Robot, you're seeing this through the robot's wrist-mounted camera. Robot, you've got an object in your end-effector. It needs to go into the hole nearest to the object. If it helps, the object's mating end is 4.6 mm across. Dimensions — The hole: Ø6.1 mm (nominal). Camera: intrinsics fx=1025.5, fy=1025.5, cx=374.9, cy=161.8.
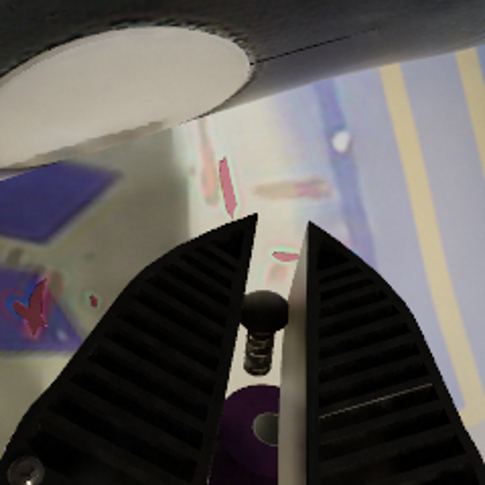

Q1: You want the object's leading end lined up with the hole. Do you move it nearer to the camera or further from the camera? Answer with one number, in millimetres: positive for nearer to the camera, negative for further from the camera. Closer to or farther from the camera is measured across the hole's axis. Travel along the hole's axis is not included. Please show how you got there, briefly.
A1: Leading end at (256, 374), hole at (272, 429)
Gap along the axis ≈ 8.4 mm
Pushed straight in, it lands at (242, 407)
Its miss has a component of 8.4 px further from the camera
Scale that way ≈ 4.7 px/mm
Offset = 8.4 / 4.7 = 1.8 mm
=> 1.8
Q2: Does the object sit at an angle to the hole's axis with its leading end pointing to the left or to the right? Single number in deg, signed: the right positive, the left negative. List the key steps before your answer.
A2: Leading end at (256, 374)
10 mm back along its center line: (261, 330)
If it were straight, that would be at (273, 333)
The difference has a component of 12.3 px to the left
At about 6.39 px/mm, that's 12.3 / 6.39 = 1.9 mm
Its rear end leans asin(1.9 / 10) = 11° that way, so its leading end points to the right
=> 11
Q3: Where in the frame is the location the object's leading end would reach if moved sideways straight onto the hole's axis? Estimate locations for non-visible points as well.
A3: (286, 396)
